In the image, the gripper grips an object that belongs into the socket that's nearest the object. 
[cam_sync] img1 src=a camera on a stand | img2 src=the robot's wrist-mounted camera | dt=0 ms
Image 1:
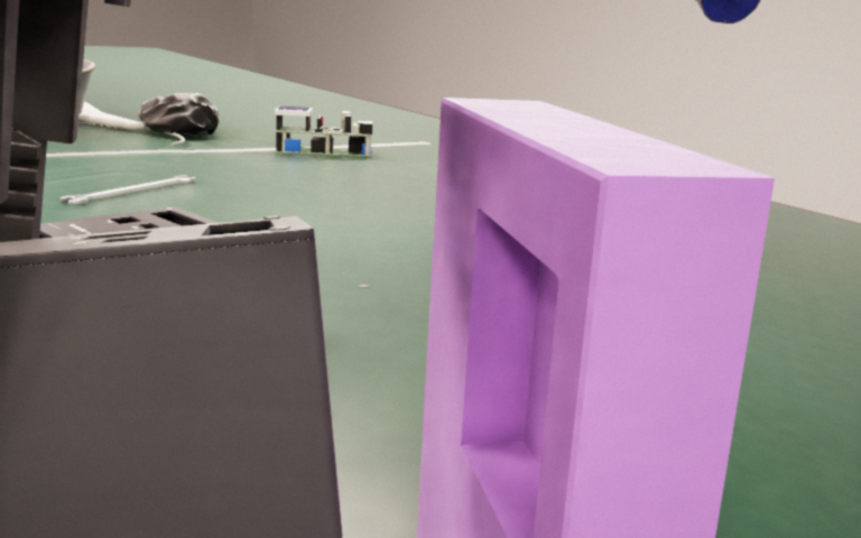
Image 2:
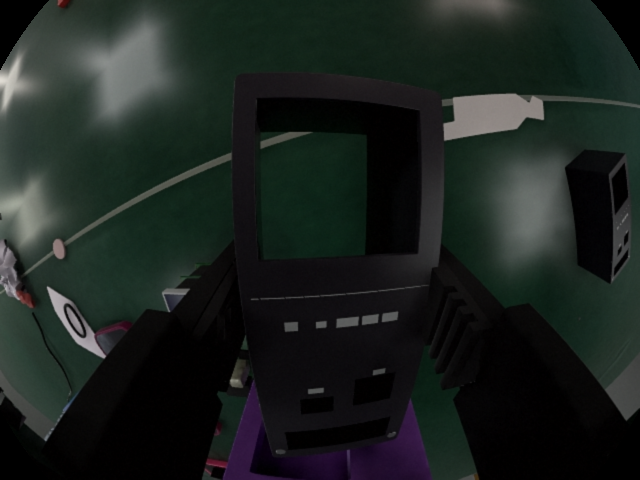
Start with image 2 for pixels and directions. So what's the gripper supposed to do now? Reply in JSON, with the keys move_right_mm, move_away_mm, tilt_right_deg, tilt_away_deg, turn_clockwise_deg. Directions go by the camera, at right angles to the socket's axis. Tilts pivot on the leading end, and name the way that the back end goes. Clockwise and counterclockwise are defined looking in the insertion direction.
{"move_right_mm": -9.2, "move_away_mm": 0.8, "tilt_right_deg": 0, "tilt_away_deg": -5, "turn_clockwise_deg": 11}

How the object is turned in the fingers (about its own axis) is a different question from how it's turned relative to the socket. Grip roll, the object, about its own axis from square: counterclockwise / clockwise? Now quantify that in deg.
counterclockwise, 10 degrees
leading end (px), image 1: (319, 358)
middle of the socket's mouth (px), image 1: (500, 376)
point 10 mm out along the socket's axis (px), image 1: (437, 378)
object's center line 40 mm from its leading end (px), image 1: (49, 390)
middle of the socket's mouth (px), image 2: (303, 435)
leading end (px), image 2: (325, 405)
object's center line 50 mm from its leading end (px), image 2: (326, 283)
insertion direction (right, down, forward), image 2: [-0.01, 0.95, 0.30]
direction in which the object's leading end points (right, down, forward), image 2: [0.00, 0.98, 0.21]
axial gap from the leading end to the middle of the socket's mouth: 27.1 mm
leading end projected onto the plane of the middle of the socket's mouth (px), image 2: (324, 436)
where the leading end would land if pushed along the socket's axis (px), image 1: (485, 353)

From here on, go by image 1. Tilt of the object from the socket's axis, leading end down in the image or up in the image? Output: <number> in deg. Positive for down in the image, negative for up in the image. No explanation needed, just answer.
-5

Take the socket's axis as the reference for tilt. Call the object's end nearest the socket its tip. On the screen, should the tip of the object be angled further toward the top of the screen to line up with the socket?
No
